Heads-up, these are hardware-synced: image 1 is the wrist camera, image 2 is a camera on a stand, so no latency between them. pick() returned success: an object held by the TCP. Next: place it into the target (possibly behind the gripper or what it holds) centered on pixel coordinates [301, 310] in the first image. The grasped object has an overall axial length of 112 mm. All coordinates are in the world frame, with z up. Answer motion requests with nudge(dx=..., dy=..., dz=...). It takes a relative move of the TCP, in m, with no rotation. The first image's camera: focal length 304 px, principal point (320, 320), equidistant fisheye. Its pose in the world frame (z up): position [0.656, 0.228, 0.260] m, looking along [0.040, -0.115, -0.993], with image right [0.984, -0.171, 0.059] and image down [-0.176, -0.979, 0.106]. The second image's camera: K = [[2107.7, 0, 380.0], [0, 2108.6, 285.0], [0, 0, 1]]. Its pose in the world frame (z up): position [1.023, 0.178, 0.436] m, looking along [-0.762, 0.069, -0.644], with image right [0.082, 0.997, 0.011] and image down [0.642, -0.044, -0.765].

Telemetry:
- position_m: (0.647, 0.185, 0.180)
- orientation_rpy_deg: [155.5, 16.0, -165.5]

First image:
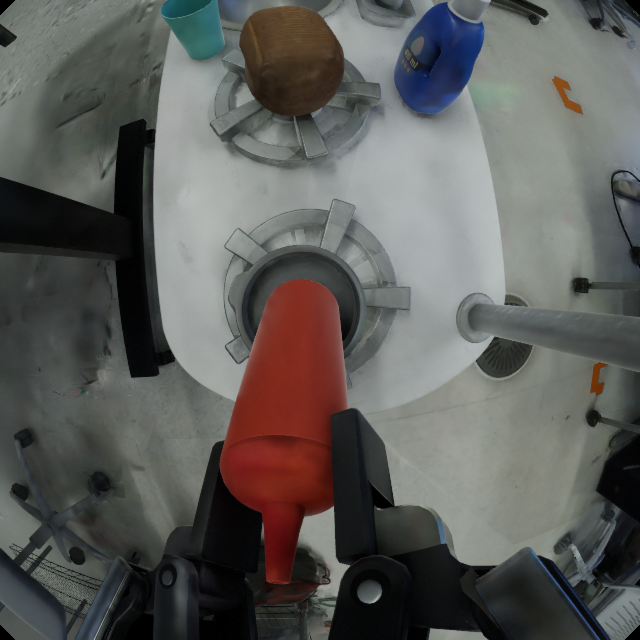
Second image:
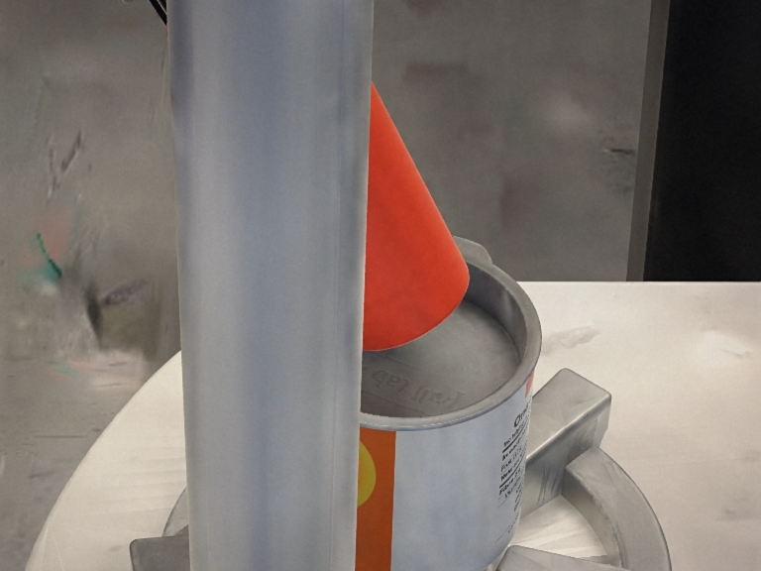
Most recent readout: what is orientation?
[155.5, 16.0, -165.5]
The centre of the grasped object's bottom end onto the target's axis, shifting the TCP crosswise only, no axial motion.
nudge(dx=-0.001, dy=0.000, dz=0.000)
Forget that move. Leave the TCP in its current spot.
nudge(dx=0.000, dy=0.000, dz=0.000)
